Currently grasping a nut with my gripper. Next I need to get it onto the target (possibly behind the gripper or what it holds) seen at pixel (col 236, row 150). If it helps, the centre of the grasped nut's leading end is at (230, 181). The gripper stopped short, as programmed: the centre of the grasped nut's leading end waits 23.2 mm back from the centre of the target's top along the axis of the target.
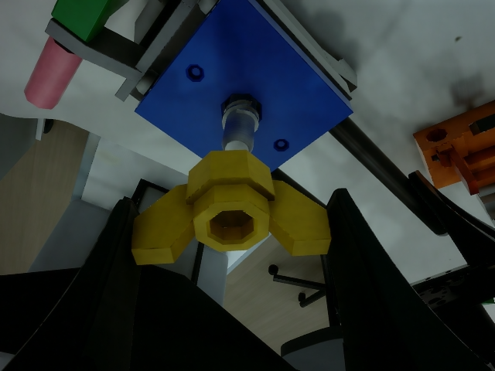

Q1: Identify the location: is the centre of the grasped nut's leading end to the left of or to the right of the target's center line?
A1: left
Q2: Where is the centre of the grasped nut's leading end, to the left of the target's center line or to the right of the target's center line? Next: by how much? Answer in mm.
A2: 1 mm left
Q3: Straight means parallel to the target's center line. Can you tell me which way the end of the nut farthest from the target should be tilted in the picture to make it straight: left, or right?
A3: Left
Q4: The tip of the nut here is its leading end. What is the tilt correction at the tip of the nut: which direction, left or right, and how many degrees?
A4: Right, 7°
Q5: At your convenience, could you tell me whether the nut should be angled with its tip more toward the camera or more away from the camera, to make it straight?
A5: Toward
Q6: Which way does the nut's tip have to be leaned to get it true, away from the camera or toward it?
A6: Toward
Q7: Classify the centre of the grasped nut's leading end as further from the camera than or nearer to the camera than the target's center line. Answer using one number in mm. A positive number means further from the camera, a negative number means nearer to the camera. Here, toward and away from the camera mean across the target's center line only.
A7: -1
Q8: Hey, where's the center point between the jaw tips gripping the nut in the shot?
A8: (231, 204)
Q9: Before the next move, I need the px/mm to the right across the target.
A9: 2.0
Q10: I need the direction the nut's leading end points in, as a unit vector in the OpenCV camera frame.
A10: [-0.07, -0.66, 0.75]
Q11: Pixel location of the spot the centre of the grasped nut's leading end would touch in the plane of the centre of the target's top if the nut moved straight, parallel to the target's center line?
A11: (234, 149)
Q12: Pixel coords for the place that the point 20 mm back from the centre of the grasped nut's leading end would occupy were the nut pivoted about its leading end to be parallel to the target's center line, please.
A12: (225, 216)
